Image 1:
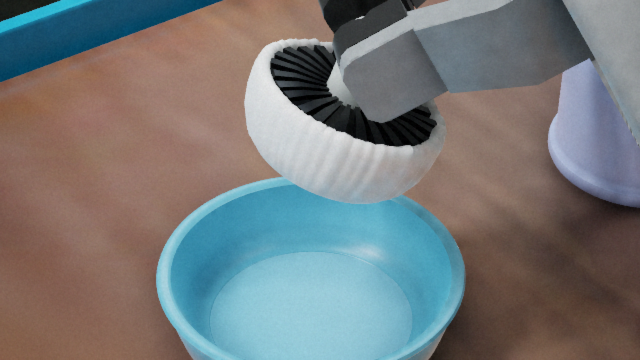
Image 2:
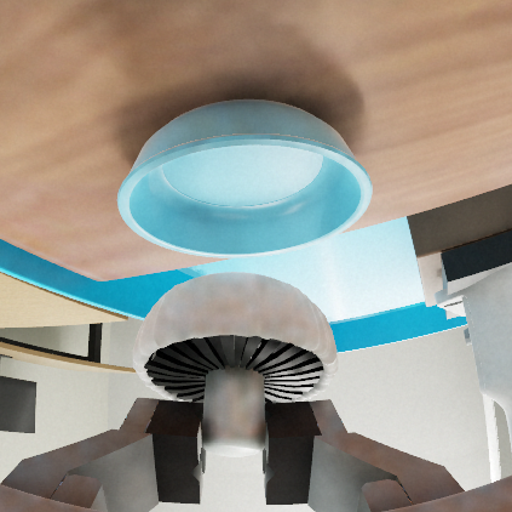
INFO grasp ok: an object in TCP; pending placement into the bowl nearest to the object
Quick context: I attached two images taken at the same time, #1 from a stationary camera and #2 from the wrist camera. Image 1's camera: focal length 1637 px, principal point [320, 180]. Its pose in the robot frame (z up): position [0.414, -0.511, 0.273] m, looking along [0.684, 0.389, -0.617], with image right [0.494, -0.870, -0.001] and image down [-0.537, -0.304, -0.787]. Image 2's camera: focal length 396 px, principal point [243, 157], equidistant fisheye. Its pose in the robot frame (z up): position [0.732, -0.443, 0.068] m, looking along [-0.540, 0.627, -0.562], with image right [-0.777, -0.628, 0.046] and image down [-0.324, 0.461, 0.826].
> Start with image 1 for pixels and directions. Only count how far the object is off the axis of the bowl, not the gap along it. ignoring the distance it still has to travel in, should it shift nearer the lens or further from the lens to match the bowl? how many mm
nearer the lens, 4 mm
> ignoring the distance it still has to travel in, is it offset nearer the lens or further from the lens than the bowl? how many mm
further from the lens, 4 mm
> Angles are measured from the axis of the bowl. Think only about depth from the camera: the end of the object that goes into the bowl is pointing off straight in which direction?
Toward the camera
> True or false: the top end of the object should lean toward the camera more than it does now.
True
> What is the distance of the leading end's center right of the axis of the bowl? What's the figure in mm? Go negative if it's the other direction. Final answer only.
+3
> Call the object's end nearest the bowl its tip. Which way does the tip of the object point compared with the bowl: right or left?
Left
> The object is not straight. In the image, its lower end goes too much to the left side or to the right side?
left
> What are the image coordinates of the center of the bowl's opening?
[310, 268]
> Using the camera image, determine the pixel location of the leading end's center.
[323, 160]
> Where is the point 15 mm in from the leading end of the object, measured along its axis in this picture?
[347, 106]
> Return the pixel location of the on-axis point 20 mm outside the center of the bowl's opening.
[310, 202]
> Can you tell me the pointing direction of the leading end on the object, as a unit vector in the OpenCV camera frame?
[-0.36, 0.80, 0.48]
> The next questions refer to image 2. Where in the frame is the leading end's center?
[236, 312]
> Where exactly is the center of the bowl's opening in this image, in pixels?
[245, 215]
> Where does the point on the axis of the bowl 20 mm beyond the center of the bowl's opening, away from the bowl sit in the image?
[249, 282]
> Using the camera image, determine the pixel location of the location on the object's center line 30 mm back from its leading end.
[233, 427]
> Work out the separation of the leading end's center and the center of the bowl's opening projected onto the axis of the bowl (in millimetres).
29 mm
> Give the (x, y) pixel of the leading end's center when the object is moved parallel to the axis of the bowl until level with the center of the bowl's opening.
[232, 210]
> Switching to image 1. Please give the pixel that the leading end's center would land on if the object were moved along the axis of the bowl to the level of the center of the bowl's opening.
[323, 256]
